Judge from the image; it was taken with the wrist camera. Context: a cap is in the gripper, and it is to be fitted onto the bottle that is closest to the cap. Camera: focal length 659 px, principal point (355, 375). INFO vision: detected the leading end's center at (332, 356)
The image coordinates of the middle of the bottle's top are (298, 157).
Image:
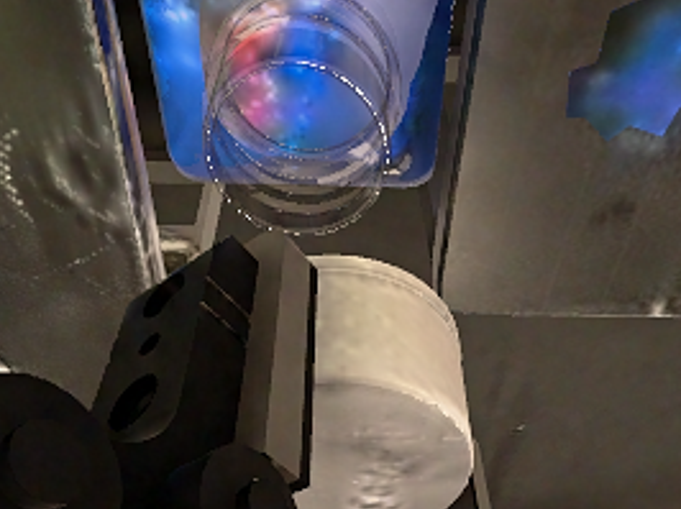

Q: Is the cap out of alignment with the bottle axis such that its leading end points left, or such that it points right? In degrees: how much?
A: left, 0.1°
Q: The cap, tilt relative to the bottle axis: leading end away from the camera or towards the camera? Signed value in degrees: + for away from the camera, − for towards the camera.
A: -0.6
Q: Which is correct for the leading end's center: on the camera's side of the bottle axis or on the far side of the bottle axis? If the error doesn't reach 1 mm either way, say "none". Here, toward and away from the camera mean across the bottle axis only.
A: far side
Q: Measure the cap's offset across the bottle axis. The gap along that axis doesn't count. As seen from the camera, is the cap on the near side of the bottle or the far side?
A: far
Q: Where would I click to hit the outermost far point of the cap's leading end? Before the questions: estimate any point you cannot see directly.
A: (328, 434)
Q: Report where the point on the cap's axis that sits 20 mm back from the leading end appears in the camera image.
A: (333, 457)
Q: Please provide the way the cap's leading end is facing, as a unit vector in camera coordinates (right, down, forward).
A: [-0.03, -0.73, 0.68]
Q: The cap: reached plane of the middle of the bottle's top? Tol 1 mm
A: no
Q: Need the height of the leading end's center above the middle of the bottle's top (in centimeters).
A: 3.22 cm
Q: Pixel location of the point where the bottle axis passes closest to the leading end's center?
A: (292, 270)
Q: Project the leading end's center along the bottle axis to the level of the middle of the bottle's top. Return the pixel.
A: (330, 240)
